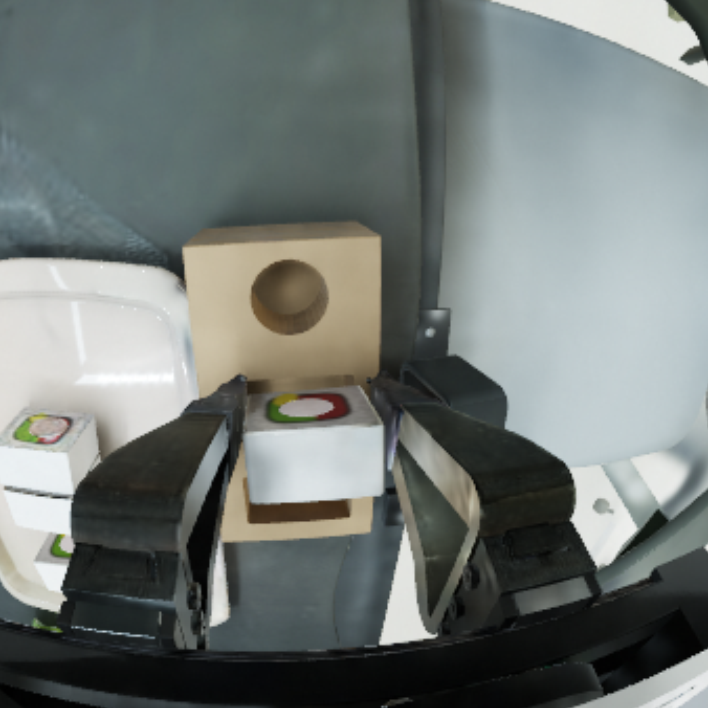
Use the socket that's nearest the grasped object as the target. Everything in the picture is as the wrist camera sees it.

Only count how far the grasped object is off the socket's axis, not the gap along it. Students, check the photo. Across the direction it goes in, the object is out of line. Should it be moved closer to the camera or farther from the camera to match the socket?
Closer
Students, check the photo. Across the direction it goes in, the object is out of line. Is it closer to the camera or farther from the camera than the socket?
Farther
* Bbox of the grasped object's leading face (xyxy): [247, 384, 362, 451]
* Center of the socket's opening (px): [294, 410]
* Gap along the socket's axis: 2.8 mm
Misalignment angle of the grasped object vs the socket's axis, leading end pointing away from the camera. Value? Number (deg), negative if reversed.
9.2
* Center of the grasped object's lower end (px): [306, 418]
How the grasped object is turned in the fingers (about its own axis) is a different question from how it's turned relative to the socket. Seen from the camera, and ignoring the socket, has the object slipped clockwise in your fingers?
No
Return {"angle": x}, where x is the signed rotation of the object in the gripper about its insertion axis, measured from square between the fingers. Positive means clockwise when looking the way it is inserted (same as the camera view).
{"angle": -3.8}
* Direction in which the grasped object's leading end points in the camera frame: [-0.02, -0.12, 0.99]
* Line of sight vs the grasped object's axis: 21.3°
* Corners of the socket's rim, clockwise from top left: [231, 381], [354, 373], [353, 435], [238, 443]
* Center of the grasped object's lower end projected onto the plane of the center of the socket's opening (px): [305, 414]
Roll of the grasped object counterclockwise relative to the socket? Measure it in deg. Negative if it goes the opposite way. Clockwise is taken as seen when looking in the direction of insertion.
1.2
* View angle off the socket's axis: 29.3°
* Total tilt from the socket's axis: 9.2°
